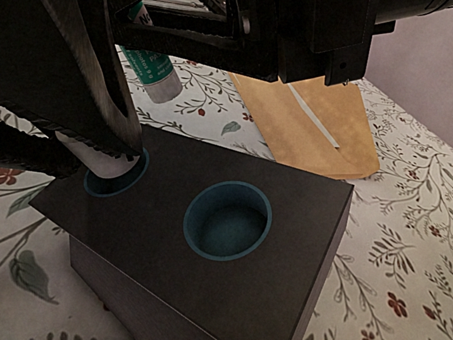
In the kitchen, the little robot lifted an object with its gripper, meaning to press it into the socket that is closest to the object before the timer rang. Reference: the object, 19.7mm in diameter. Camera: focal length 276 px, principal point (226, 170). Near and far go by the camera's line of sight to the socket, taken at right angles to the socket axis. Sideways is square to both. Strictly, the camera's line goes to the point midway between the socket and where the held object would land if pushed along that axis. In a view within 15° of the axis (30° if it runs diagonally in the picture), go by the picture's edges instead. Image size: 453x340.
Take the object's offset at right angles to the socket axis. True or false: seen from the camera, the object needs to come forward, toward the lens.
True

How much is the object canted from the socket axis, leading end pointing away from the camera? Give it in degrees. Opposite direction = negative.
7

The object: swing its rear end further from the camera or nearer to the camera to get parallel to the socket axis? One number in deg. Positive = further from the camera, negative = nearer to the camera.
7

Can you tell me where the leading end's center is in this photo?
(116, 156)

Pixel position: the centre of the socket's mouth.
(116, 168)

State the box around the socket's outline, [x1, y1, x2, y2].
[86, 146, 146, 194]

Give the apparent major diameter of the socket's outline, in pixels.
66 px

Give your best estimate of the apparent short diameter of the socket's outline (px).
39 px

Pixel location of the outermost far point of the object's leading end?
(105, 143)

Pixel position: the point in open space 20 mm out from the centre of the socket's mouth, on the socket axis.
(84, 128)

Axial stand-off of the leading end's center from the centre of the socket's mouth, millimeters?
1.9 mm

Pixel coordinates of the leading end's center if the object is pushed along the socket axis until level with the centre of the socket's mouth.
(119, 159)
